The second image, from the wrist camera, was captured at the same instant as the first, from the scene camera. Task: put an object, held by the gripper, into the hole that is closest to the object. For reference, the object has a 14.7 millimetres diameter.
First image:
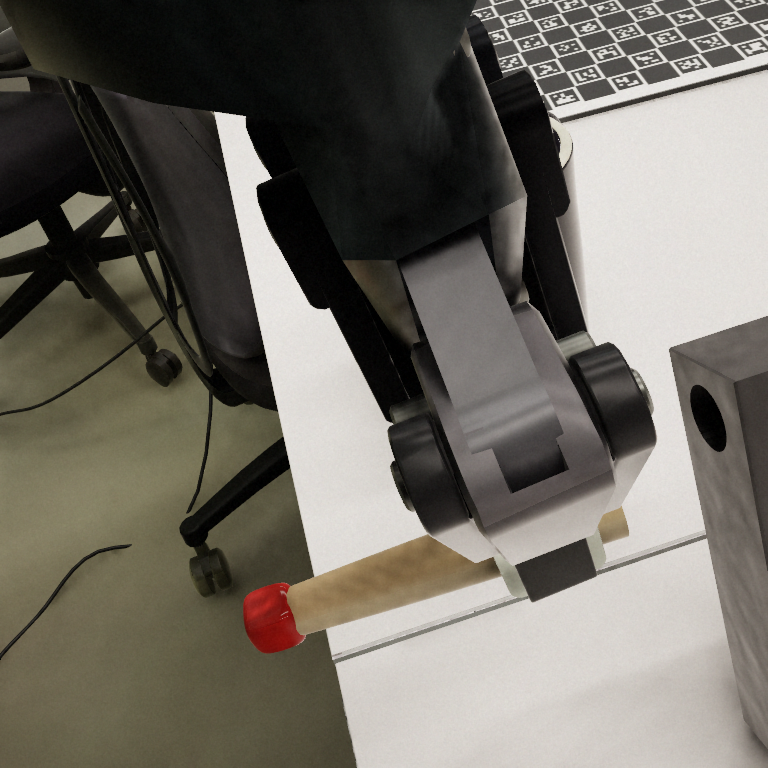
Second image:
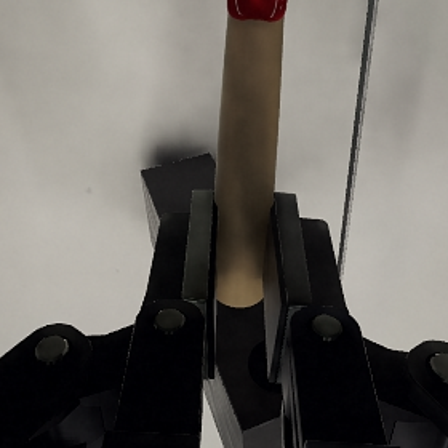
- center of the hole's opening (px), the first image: [707, 418]
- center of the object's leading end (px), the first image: [615, 503]
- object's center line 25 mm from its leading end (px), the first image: [505, 540]
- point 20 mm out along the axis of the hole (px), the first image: [622, 446]
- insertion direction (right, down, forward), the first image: [0.95, -0.31, 0.04]
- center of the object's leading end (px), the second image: [238, 284]
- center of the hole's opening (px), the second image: [276, 364]
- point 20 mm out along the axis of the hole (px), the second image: [277, 319]
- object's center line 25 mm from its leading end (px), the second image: [243, 208]
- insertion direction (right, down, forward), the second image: [0.04, 0.83, 0.55]
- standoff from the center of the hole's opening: 27 mm
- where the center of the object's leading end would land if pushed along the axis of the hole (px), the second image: [239, 345]
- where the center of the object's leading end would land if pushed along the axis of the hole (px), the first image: [731, 465]
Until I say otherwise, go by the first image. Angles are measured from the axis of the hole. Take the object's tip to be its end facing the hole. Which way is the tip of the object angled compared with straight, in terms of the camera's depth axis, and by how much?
Toward the camera, 6°
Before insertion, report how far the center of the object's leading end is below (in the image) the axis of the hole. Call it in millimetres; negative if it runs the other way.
11
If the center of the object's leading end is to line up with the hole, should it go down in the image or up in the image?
up
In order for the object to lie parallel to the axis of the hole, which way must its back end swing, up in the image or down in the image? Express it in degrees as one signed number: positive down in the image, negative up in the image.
0
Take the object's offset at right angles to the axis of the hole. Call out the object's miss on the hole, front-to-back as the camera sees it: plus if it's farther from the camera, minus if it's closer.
-2 mm
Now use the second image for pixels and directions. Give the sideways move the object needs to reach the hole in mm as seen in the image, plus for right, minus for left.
+10 mm
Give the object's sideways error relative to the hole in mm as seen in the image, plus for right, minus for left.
-10 mm
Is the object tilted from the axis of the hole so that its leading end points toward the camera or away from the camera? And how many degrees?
5° toward
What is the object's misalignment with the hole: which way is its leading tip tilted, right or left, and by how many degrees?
Left, 4 degrees
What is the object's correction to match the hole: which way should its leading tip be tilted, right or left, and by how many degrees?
Right, 4 degrees
